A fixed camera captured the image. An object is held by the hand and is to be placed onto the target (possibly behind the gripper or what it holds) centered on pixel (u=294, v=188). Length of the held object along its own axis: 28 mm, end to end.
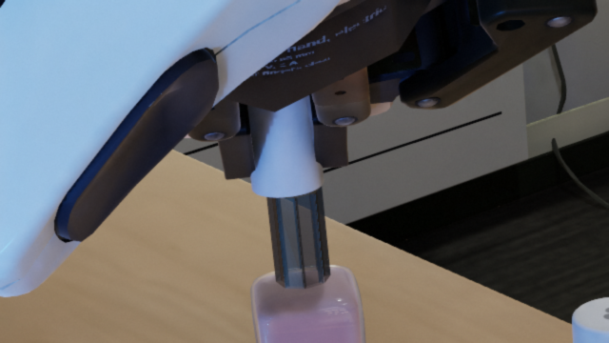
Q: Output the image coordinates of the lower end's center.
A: (288, 185)

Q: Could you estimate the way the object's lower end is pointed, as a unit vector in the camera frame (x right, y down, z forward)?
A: [0.11, 0.94, 0.32]

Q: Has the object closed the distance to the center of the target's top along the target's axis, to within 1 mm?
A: yes

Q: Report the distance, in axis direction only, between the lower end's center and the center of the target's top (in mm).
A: 0

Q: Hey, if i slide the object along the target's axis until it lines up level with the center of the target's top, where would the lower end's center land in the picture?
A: (288, 186)

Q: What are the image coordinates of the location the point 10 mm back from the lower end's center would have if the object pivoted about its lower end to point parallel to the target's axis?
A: (283, 146)

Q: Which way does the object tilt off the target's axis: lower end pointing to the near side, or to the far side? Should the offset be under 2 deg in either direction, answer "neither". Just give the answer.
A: neither

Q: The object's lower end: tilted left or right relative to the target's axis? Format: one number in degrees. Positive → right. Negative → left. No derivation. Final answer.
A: 0

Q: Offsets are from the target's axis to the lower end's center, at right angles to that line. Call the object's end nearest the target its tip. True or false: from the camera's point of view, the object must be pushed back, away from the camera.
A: False

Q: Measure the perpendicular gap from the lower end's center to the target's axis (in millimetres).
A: 3
